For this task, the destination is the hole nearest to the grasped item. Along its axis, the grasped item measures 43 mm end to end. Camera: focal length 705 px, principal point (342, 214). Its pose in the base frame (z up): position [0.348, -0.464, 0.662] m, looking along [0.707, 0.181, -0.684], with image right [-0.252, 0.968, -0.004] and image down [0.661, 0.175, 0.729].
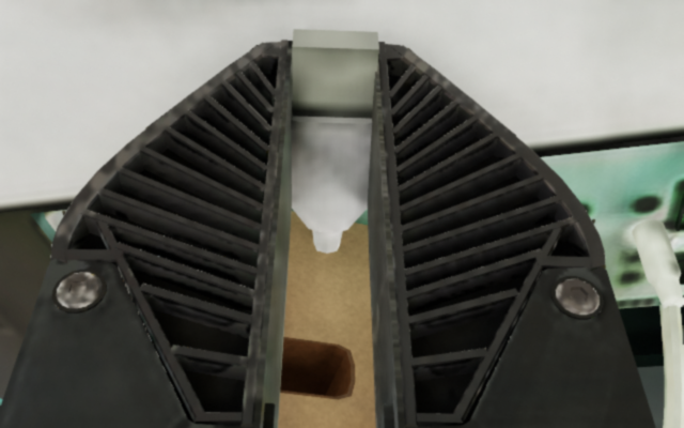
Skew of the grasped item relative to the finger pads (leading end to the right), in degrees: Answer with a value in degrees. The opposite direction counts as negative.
-0.8
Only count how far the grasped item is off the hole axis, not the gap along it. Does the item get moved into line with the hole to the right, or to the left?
right
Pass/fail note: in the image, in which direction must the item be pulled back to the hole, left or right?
Right
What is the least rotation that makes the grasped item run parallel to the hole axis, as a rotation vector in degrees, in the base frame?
[0, 1, -12]
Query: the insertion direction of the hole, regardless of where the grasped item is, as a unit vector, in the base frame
[1.00, 0.00, 0.00]
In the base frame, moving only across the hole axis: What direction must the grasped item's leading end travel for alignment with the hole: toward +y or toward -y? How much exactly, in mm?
+y, 1 mm
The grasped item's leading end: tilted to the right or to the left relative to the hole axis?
right
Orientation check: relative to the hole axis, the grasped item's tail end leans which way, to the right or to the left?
left
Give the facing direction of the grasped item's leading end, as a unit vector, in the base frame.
[0.98, 0.21, 0.01]
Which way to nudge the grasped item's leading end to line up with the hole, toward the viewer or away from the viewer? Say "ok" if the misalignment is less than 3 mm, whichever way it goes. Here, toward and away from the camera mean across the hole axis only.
toward
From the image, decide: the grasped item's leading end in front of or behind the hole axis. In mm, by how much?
behind, 11 mm
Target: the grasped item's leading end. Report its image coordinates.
(326, 243)
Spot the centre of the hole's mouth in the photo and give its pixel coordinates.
(304, 366)
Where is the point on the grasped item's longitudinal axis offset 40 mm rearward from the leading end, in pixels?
(335, 57)
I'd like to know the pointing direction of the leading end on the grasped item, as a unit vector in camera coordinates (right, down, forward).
[-0.04, 0.69, 0.72]
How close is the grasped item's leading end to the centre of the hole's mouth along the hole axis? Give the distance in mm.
24 mm
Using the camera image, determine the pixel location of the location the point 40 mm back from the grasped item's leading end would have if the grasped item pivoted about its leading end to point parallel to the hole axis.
(392, 67)
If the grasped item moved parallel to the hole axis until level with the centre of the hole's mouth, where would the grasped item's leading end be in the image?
(299, 316)
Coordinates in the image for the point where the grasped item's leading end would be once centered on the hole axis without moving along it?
(334, 296)
